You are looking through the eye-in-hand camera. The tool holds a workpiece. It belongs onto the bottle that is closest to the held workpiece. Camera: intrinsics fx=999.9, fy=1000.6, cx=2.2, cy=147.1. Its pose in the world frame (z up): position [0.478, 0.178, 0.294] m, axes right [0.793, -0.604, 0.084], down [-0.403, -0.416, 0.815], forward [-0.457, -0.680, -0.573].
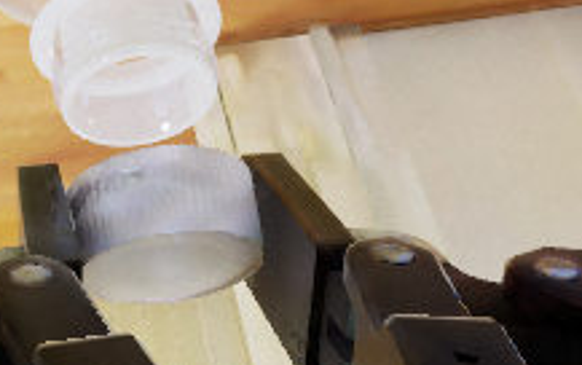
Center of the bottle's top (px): (139, 101)
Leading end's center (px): (156, 189)
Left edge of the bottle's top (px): (62, 117)
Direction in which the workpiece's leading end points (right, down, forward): [-0.07, -0.86, 0.50]
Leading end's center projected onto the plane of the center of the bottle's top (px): (147, 143)

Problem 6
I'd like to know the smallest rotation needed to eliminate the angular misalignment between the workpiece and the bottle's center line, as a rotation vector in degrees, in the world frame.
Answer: [-4, 4, 0]

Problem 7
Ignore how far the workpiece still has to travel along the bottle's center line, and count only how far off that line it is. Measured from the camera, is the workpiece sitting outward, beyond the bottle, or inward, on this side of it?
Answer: Outward

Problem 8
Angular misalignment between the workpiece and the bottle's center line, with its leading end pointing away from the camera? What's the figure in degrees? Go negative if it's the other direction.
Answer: -4.8

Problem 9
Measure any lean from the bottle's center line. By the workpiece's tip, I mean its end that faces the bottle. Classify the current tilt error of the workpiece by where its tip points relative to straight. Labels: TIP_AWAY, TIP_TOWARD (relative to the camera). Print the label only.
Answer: TIP_TOWARD

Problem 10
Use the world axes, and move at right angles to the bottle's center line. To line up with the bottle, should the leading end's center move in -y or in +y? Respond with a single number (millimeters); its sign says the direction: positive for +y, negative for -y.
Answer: 10.9

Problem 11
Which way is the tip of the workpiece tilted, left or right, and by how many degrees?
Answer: Right, 2.0 degrees

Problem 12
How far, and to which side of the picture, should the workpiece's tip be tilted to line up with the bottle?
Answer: 2.0° to the left

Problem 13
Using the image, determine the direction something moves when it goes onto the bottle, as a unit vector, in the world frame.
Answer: [0.00, 0.00, -1.00]

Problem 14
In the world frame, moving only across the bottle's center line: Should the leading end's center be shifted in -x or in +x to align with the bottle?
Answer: +x
